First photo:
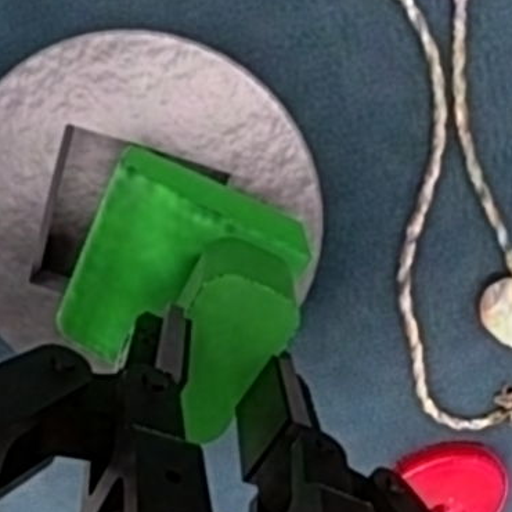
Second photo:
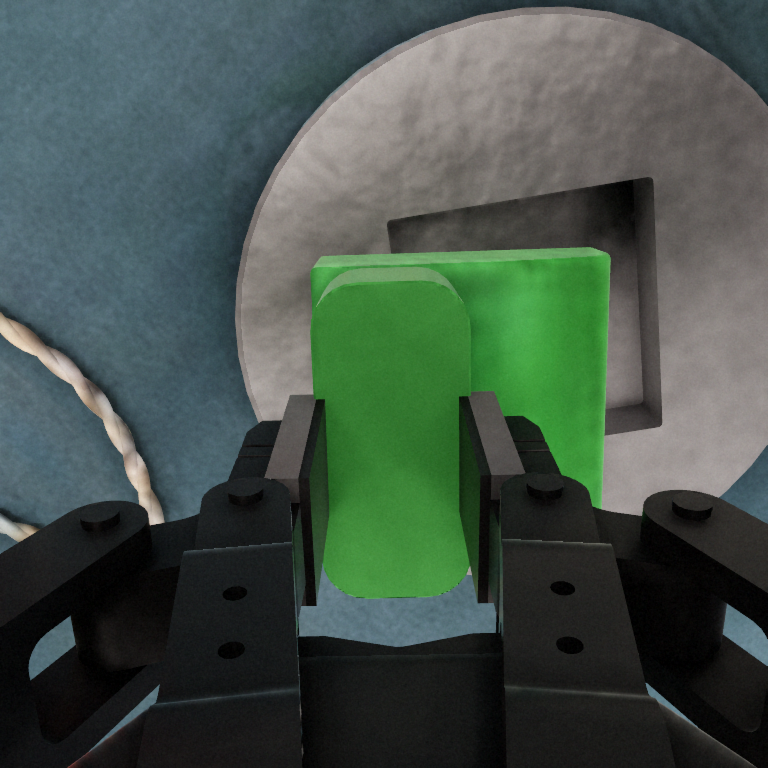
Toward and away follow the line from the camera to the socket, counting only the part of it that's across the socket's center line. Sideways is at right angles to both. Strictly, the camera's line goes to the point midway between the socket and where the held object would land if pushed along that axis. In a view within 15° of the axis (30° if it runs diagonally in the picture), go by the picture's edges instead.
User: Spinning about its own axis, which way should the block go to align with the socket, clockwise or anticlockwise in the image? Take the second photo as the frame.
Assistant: It should go anticlockwise.
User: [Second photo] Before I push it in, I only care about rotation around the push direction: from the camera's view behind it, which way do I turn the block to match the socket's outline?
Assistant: Counterclockwise
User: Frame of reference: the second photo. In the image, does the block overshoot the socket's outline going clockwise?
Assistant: Yes.
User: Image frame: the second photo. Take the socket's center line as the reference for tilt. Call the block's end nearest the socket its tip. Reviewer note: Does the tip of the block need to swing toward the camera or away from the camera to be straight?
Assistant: The tip needs to swing 8° toward the camera.
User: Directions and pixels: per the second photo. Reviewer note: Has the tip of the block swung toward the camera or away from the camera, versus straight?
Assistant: The tip has swung 8° away from the camera.
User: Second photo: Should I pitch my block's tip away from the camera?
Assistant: No.
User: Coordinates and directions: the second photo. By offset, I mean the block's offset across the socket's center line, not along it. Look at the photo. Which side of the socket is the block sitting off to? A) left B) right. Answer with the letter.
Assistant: A
